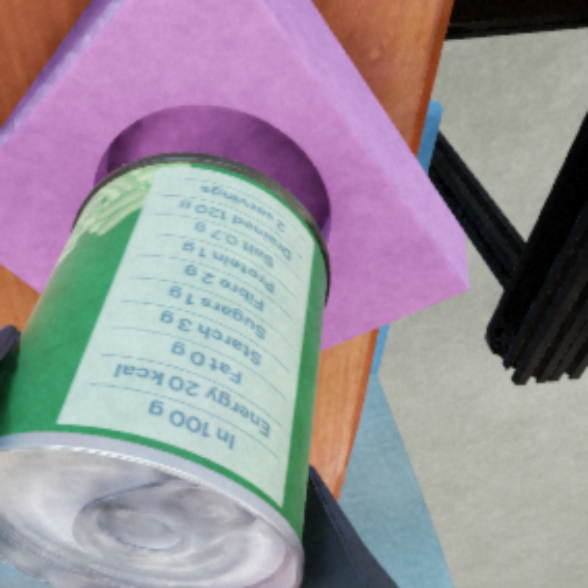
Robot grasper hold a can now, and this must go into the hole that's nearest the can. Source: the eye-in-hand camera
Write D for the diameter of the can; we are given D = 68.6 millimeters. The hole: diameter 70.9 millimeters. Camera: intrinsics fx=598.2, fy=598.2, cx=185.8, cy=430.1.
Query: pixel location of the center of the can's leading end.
(198, 275)

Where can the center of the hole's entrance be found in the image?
(208, 224)

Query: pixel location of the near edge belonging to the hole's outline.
(238, 110)

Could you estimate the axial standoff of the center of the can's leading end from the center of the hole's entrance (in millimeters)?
28 mm

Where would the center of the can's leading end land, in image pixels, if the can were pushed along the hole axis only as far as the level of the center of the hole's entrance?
(215, 209)

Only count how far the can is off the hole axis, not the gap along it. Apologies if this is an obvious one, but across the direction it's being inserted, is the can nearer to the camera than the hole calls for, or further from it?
nearer

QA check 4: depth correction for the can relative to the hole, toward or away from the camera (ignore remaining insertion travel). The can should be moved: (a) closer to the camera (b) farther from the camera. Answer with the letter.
b

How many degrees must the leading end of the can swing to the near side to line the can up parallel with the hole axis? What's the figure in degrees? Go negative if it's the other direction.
2.3

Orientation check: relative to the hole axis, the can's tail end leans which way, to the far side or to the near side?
near side

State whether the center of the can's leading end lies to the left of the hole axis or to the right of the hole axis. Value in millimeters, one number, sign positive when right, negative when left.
1
